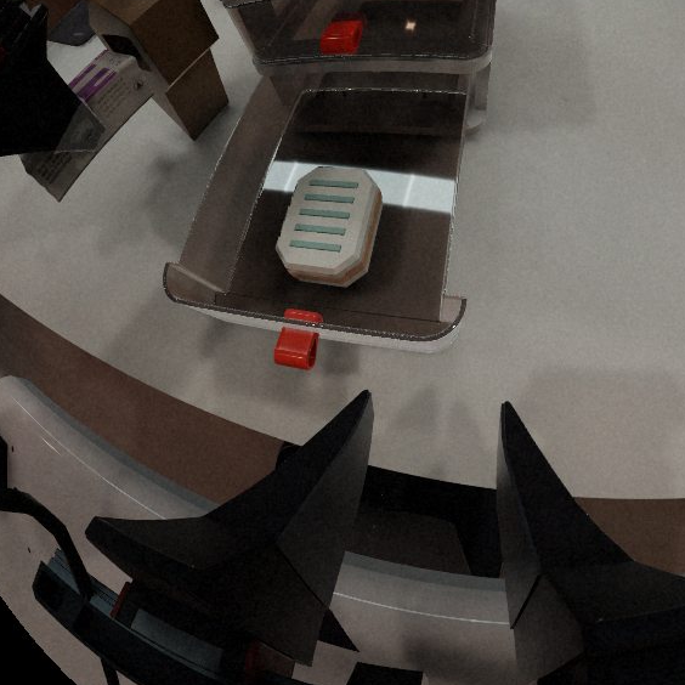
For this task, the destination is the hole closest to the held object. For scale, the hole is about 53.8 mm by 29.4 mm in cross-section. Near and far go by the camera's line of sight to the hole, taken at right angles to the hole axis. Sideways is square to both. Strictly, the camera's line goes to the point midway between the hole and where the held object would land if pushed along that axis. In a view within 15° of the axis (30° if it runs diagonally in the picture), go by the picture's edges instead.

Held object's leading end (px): [128, 68]
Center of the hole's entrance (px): [124, 51]
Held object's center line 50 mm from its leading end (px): [64, 134]
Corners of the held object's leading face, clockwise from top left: [104, 48], [135, 54], [157, 92], [124, 80]
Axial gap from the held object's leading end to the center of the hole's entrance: 8.2 mm
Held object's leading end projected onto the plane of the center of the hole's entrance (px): [138, 58]
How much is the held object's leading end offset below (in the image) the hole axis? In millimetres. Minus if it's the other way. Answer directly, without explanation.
9.7
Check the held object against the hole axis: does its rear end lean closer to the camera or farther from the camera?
Closer
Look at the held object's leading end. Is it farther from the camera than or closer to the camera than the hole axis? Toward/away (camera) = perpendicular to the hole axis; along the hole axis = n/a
Closer
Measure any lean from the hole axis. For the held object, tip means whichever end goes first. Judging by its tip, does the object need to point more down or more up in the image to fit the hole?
up
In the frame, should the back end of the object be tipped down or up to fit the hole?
down
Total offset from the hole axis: 19.6 mm
